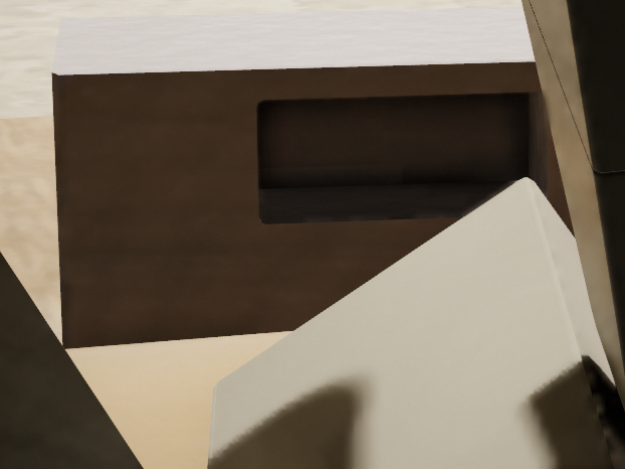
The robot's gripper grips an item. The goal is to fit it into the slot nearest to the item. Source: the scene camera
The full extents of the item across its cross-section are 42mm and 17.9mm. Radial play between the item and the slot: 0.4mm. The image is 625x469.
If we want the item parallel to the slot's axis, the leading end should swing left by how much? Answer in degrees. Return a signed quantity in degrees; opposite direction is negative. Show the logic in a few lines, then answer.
Leading end at [414, 340]
30 mm back along its center line: [429, 453]
If it were straight, that would be at [445, 439]
The difference has a component of 19.8 px left
At about 10.23 px/mm, that's 19.8 / 10.23 = 1.9 mm
Its tail end leans asin(1.9 / 30) = 4° that way, so its leading end points right
=> 4
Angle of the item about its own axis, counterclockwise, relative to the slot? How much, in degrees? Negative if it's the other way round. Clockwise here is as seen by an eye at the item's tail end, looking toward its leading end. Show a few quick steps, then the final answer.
Across its leading end, its midline runs from [257, 445] to [573, 234]
Matched to the slot, that would run from [221, 345] to [605, 336]
So it's rolled about 34° counterclockwise
=> 34
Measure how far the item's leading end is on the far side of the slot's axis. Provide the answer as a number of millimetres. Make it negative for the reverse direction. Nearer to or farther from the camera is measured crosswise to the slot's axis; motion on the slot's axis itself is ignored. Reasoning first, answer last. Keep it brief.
Leading end at [414, 340], slot at [403, 157]
Gap along the axis ≈ 97.4 mm
Pushed straight in, it lands at [348, 125]
Its miss has a component of 48.9 px toward the camera
Scale that way ≈ 6.57 px/mm
Offset = 48.9 / 6.57 = 7.4 mm
=> -7.4
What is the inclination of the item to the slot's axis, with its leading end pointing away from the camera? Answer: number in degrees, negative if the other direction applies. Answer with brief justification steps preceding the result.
If it were straight, the item would be seen about 20° from end-on
It's seen about 22° from end-on
Its tail end leans 22 - 20 = 2° away from the camera, so its leading end points toward the camera
=> -2
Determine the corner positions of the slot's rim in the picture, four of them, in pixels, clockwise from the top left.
[256, 100], [548, 91], [547, 214], [259, 224]
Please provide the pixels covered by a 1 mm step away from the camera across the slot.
6.5
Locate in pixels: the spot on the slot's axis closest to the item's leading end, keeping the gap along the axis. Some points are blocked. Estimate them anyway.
[488, 382]
